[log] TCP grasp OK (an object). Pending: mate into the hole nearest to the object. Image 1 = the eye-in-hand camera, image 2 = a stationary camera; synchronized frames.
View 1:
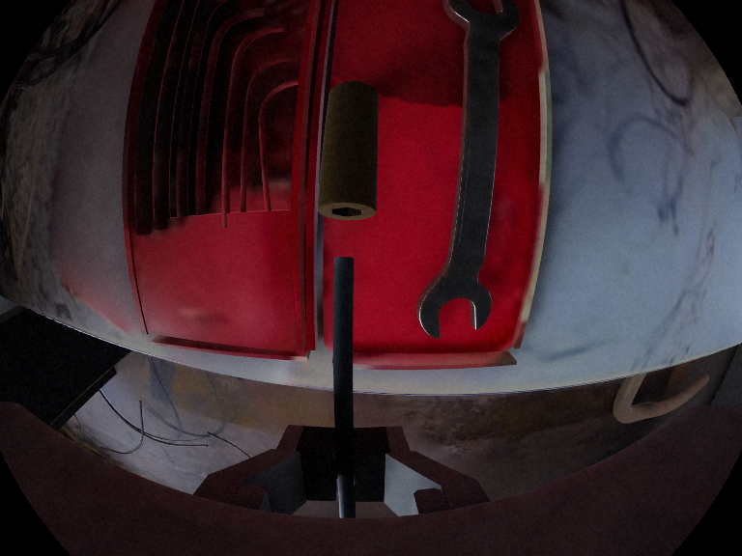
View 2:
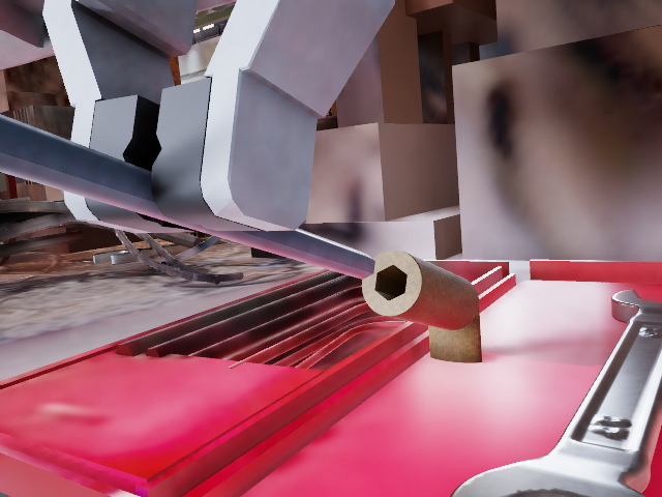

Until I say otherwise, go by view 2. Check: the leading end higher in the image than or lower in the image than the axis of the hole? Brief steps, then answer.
Leading end at (364, 266), hole at (390, 282)
Gap along the axis ≈ 13.9 mm
Pushed straight in, it lands at (391, 275)
Its miss has a component of 6.6 px up in the image
Scale that way ≈ 3.91 px/mm
Offset = 6.6 / 3.91 = 1.7 mm
=> higher
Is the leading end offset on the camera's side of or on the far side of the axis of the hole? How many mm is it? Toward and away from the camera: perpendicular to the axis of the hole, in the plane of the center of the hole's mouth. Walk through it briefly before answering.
View 2: leading end at (364, 266), hole at (390, 282)
View 1: leading end at (344, 258), hole at (346, 212)
Let g be the gap along the axis, d the offset away from view 2's camera, and s the offset downward in view 2
s ≈ -1.7 mm
In view 2 it looks 7.0 mm out along the axis: 0.47 g + 0.88 d + 0.01 s = 7.0
In view 1 it looks 12.7 mm out along the axis: 0.95 g - 0.06 d + 0.29 s = 12.7
Solving: g = 13.9 mm, d = 0.5 mm
=> 0.5 mm to the far side
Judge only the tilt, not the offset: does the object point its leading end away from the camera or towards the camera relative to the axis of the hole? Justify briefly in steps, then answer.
If it were straight, the object would be seen about 31° from end-on
It's seen about 30° from end-on
Its rear end leans 31 - 30 = 1° towards the camera, so its leading end points away from the camera
=> away
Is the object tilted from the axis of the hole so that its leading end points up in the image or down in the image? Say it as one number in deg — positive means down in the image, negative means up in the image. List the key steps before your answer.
Leading end at (364, 266)
50 mm back along its center line: (220, 217)
If it were straight, that would be at (215, 214)
The difference has a component of 1.6 px down in the image
At about 6.13 px/mm, that's 1.6 / 6.13 = 0.3 mm
Its rear end leans asin(0.3 / 50) = 0° that way
=> 0
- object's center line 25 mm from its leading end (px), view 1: (343, 348)
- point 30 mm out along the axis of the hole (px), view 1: (343, 316)
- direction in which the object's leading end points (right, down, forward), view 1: [0.00, -1.00, 0.06]
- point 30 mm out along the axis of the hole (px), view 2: (327, 261)
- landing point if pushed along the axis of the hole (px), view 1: (346, 210)
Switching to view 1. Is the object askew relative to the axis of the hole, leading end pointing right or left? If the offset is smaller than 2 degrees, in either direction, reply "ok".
ok
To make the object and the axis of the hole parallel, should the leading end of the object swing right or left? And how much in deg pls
1 degree right
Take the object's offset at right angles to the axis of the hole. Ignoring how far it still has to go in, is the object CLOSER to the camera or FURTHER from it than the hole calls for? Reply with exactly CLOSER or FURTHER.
CLOSER
